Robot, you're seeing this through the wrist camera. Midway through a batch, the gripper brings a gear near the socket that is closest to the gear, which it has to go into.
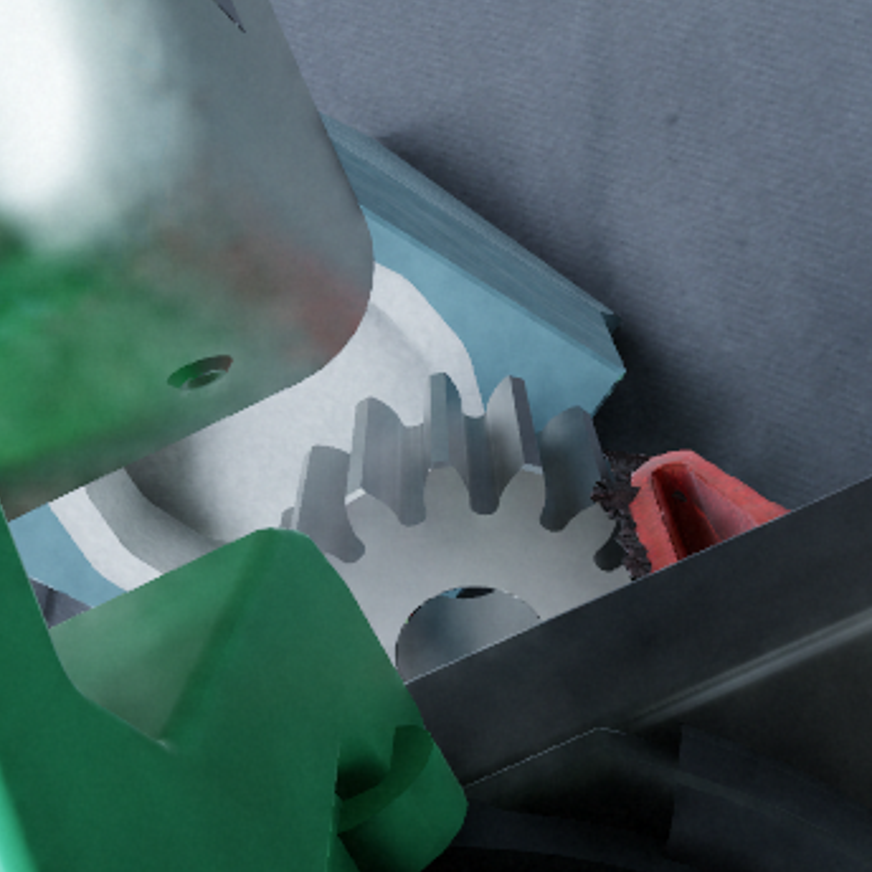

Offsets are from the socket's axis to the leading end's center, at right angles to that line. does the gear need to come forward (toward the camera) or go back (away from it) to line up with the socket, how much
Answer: forward, 3 mm
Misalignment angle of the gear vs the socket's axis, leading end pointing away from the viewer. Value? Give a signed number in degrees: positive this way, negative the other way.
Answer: 1
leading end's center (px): (465, 540)
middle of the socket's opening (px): (265, 445)
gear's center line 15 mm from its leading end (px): (469, 604)
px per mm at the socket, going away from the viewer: 7.2
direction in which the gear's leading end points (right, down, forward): [-0.10, -0.38, 0.92]
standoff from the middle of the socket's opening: 19 mm
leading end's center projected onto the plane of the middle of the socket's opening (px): (457, 470)
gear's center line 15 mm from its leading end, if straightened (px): (472, 606)
